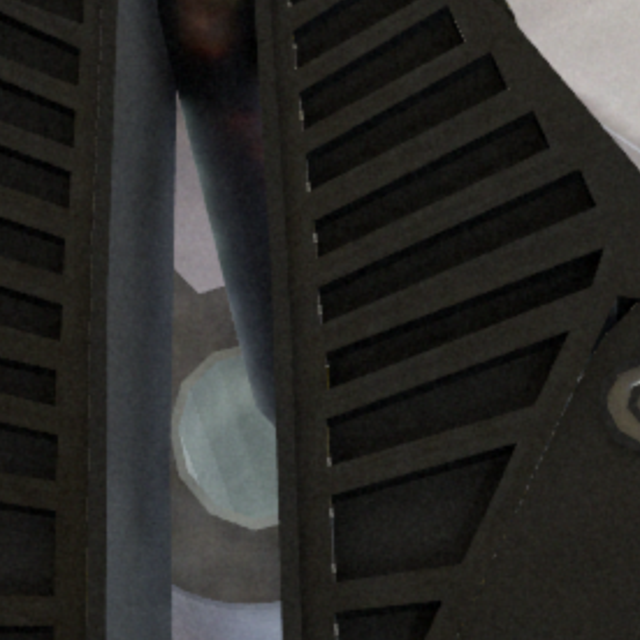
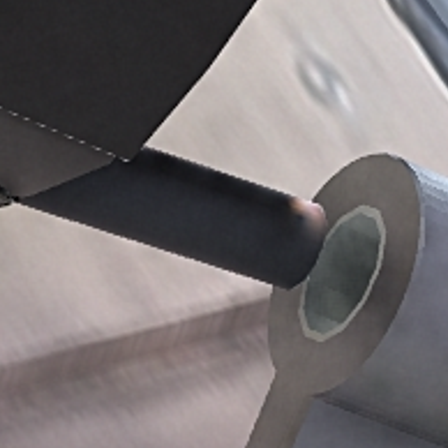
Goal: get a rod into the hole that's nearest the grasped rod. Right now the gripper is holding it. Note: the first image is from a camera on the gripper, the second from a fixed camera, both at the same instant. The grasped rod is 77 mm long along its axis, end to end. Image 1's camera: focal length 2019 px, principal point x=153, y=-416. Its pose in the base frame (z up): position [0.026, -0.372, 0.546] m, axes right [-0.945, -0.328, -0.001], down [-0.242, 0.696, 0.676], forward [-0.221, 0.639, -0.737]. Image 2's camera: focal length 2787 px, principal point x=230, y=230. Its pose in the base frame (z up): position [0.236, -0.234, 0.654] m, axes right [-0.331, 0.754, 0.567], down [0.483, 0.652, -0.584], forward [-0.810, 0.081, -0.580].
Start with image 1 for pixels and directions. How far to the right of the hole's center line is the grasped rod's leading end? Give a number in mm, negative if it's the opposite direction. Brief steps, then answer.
Leading end at x=303, y=390, hole at x=253, y=433
Gap along the axis ≈ 2.2 mm
Pushed straight in, it lands at x=305, y=400
Its miss has a component of 59.4 px right
Scale that way ≈ 10.28 px/mm
Offset = 59.4 / 10.28 = 5.8 mm
=> 5.8

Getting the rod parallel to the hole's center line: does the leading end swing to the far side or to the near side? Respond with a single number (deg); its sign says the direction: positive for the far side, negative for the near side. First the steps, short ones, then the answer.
Leading end at x=303, y=390
50 mm back along its center line: x=230, y=58
If it were straight, that would be at x=223, y=106
The difference has a component of 45.2 px to the far side
At about 10.41 px/mm, that's 45.2 / 10.41 = 4.3 mm
Its rear end leans asin(4.3 / 50) = 5° that way, so its leading end points to the near side
=> 5

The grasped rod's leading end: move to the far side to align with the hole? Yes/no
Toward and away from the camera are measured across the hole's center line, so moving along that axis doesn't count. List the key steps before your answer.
Image 1: leading end at x=303, y=390, hole at x=253, y=433
Image 2: leading end at x=309, y=249, hole at x=341, y=273
Let g be the gap along the axis, d the offset away from image 1's camera, and s the offset to the right in image 1
s ≈ 5.8 mm
In image 1 it looks 2.2 mm out along the axis: 0.43 g + 0.9 d - 0.03 s = 2.2
In image 2 it looks 4.8 mm out along the axis: 0.86 g + 0.23 d + 0.45 s = 4.8
Solving: g = 2.1 mm, d = 1.6 mm
=> no
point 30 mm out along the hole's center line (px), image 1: x=204, y=281
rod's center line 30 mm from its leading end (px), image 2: x=98, y=179
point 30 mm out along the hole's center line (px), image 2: x=140, y=191
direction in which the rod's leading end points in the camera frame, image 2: [0.87, 0.28, 0.40]
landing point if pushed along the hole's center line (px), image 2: x=323, y=255

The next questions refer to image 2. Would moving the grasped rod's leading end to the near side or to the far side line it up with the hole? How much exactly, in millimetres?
near side, 5.8 mm

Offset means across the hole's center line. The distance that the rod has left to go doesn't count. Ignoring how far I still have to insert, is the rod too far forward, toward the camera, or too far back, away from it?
It's too far back.
